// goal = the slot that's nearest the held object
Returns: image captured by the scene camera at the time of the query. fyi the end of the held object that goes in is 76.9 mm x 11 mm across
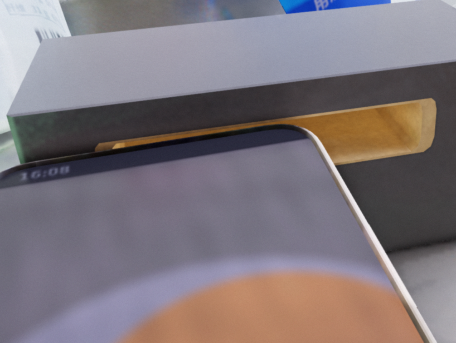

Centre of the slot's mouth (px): (275, 147)
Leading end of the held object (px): (157, 157)
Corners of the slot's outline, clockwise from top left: (109, 144), (423, 101), (419, 150), (120, 196)
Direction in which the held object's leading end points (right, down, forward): [-0.26, -0.51, 0.82]
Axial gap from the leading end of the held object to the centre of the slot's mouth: 2 mm
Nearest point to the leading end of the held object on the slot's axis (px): (277, 151)
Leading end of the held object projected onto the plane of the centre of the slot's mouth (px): (157, 152)

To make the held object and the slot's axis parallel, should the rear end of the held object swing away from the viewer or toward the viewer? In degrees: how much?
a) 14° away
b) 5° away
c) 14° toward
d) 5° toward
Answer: d

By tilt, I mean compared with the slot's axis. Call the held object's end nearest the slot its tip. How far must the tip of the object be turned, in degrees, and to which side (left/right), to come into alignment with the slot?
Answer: 2 degrees, right

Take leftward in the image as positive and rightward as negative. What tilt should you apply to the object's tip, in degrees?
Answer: -2°

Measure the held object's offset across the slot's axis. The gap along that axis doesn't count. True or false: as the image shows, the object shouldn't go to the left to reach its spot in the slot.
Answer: True

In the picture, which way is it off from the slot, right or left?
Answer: left

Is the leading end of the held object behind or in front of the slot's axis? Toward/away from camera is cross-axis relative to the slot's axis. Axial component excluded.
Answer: In front

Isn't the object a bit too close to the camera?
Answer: Yes
